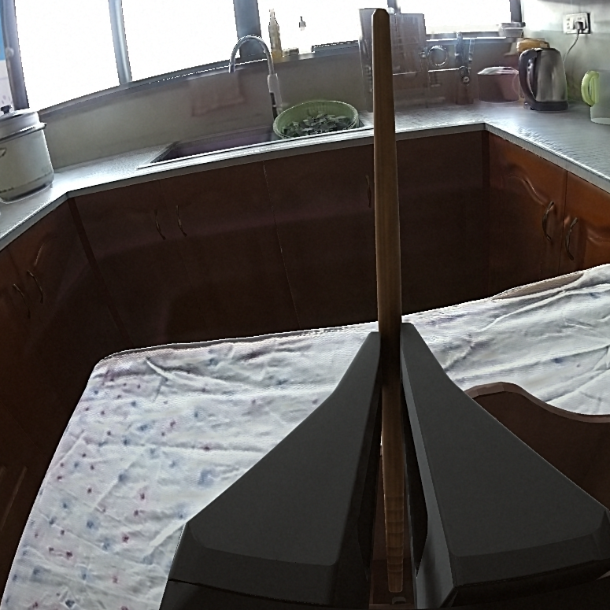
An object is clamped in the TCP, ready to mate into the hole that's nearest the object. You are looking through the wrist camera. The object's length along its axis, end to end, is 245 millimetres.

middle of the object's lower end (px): [395, 587]
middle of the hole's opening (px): [398, 602]
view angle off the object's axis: 22°

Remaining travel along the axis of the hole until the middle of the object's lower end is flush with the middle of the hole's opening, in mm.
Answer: Can't tell exactly when looking along the axis: about 10 to 38 mm. A look from the side would help.
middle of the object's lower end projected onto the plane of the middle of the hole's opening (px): [399, 600]
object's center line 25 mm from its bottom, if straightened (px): [391, 575]

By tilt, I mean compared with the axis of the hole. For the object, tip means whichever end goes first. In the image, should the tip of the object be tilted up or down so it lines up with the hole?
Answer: up

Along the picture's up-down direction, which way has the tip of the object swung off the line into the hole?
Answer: Downward

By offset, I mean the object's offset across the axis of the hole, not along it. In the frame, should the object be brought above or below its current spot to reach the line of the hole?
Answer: Below

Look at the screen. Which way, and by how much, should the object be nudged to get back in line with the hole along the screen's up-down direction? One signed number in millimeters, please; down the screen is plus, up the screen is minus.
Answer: +1.6 mm

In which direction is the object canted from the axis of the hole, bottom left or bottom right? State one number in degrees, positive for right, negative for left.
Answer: -4

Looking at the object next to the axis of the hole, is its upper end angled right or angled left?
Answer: right
